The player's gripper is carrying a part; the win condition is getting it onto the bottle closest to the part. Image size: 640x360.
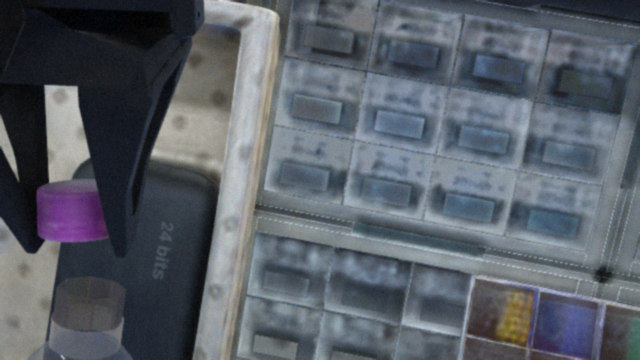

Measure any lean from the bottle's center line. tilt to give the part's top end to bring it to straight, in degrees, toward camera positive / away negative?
+3°

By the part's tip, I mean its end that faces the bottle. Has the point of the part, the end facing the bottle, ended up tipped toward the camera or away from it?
Toward the camera

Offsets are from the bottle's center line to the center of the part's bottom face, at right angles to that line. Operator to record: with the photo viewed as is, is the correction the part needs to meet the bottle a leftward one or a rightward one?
Rightward

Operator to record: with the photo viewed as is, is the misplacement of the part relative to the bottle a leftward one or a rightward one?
Leftward

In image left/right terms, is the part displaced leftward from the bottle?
Yes

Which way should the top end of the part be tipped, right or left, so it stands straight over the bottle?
It should be tipped right.

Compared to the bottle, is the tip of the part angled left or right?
Right.

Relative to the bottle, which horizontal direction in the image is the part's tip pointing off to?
Right
